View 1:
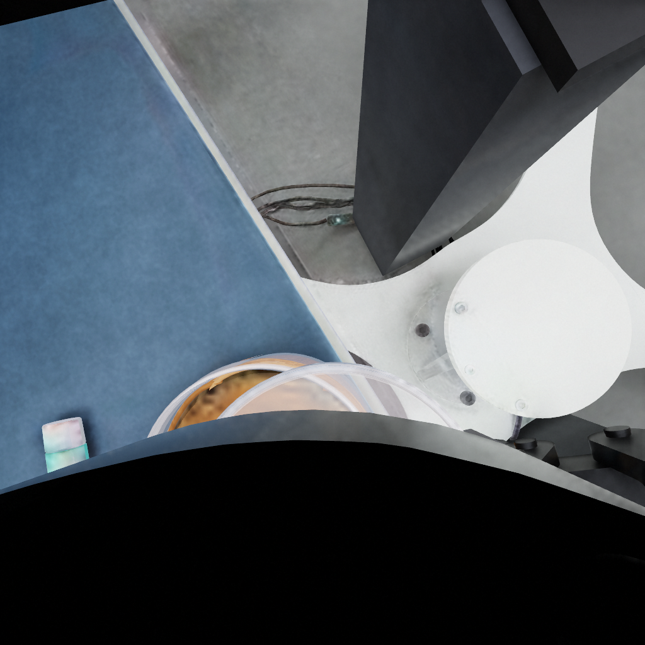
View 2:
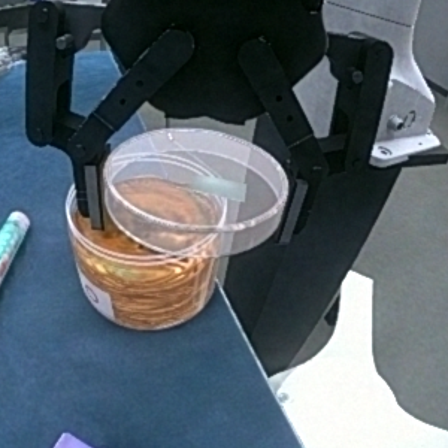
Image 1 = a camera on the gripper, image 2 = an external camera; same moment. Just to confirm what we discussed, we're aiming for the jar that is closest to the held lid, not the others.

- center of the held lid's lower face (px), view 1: (335, 503)
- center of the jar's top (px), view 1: (259, 492)
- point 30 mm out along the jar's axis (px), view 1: (235, 538)
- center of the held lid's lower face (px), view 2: (194, 194)
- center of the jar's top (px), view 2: (146, 195)
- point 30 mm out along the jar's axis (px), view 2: (145, 142)
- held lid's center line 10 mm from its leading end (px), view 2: (196, 176)
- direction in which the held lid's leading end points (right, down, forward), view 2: [-0.13, 0.81, 0.58]
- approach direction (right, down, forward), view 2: [-0.11, 0.78, 0.62]
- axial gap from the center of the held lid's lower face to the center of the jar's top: 7.3 mm
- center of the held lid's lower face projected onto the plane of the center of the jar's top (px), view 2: (193, 205)
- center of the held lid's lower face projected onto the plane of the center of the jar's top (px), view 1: (335, 494)

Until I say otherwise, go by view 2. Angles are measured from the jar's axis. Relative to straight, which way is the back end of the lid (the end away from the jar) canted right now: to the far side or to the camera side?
Far side

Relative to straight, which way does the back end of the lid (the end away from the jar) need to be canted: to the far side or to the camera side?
Camera side

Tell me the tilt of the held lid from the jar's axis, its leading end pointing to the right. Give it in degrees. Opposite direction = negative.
-1

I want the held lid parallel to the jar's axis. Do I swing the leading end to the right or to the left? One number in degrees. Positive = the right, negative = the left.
1

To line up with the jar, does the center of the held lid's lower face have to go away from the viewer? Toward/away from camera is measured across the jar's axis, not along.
yes

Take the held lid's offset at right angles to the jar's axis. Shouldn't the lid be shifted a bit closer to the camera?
No

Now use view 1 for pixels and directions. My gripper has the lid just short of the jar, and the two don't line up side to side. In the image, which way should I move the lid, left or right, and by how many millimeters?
Left, 23.0 mm

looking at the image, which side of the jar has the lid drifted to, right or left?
right
